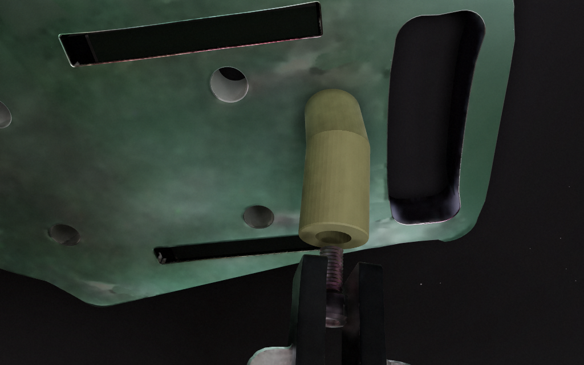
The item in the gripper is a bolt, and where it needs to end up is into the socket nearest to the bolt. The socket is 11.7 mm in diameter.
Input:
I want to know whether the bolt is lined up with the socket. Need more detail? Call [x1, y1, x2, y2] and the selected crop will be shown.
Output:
[260, 190, 410, 340]
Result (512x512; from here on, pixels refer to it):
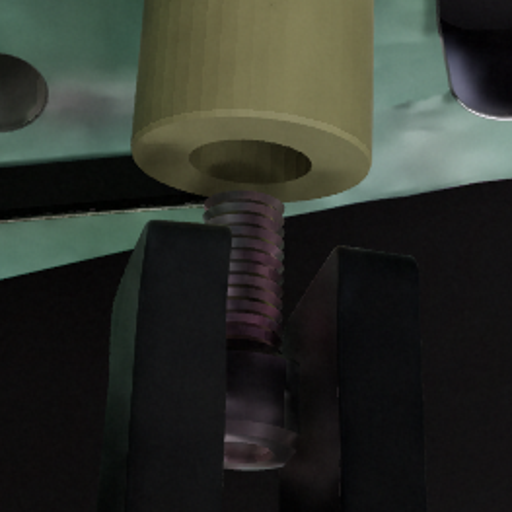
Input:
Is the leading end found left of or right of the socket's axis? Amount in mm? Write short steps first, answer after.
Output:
Leading end at (244, 207), socket at (250, 162)
Gap along the axis ≈ 3.3 mm
Pushed straight in, it lands at (245, 175)
Its miss has a component of 3.6 px left
Scale that way ≈ 10.36 px/mm
Offset = 3.6 / 10.36 = 0.3 mm
=> Left, 0.3 mm
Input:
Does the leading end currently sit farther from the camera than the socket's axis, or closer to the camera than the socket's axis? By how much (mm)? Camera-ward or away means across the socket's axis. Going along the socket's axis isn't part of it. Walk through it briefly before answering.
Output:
Leading end at (244, 207), socket at (250, 162)
Gap along the axis ≈ 3.3 mm
Pushed straight in, it lands at (245, 175)
Its miss has a component of 13.2 px farther from the camera
Scale that way ≈ 3.66 px/mm
Offset = 13.2 / 3.66 = 3.6 mm
=> Farther, 3.6 mm
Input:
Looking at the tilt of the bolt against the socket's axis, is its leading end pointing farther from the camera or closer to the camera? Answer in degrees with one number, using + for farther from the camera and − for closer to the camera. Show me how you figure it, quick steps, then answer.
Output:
Leading end at (244, 207)
20 mm back along its center line: (236, 412)
If it were straight, that would be at (232, 417)
The difference has a component of 4.2 px closer to the camera
At about 2.32 px/mm, that's 4.2 / 2.32 = 1.8 mm
Its tail end leans asin(1.8 / 20) = 5° that way, so its leading end points farther from the camera
=> 5
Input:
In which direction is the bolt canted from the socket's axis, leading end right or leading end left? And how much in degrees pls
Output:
Left, 1°
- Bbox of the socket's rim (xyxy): [188, 139, 312, 184]
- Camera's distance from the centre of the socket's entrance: 14.6 cm
